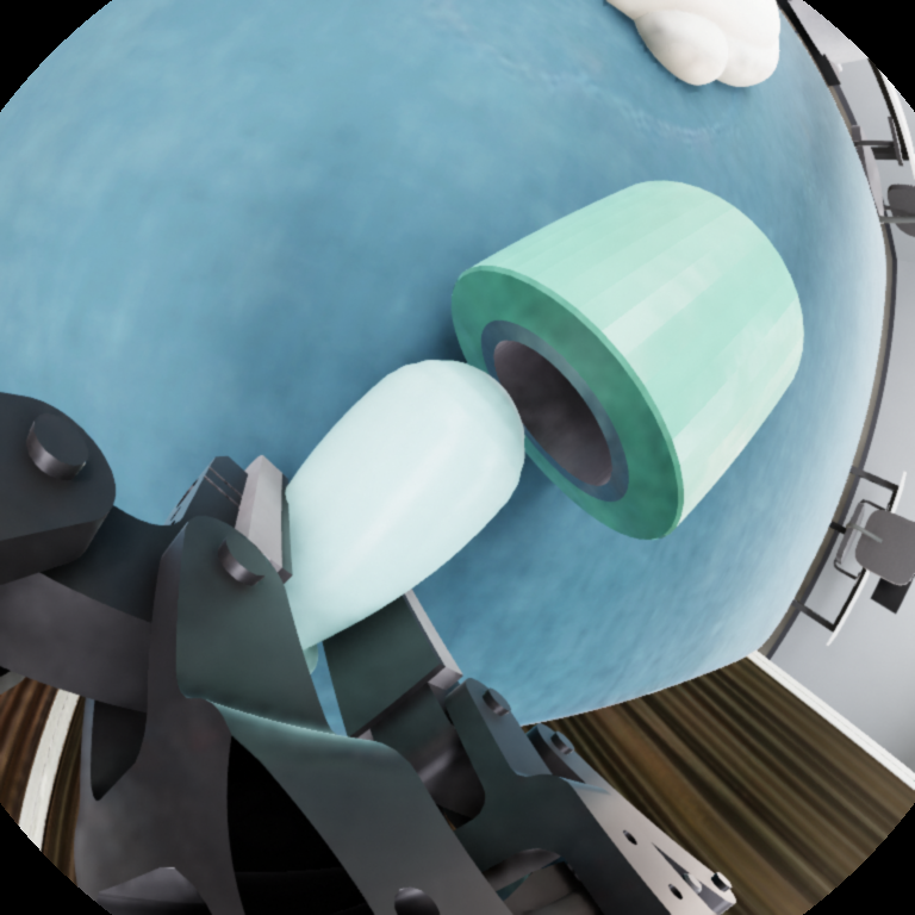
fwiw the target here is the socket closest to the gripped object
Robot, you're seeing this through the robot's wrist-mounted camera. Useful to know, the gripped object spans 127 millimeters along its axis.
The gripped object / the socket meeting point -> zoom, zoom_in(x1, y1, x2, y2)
zoom_in(200, 90, 700, 590)
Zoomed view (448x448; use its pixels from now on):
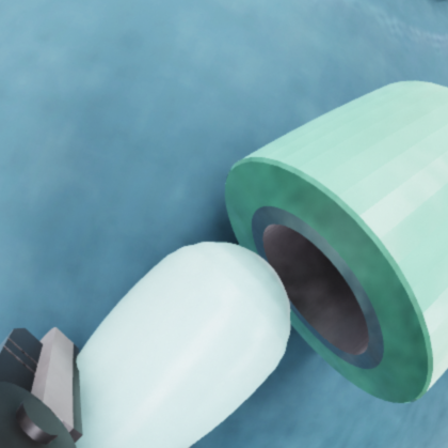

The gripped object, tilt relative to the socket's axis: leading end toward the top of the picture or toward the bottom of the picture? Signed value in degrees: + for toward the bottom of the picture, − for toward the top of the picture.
-7

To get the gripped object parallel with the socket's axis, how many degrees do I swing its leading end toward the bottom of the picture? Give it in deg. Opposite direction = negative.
+7

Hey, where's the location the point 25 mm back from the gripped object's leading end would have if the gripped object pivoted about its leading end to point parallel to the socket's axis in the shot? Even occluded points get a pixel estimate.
[171, 340]

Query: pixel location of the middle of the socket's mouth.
[312, 292]

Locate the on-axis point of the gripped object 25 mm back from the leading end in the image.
[181, 351]

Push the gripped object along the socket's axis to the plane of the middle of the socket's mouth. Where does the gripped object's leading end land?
[284, 255]

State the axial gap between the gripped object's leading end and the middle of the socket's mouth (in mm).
4.4 mm

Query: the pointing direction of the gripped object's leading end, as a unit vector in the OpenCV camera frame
[0.71, -0.70, 0.09]

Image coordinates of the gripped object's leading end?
[268, 266]
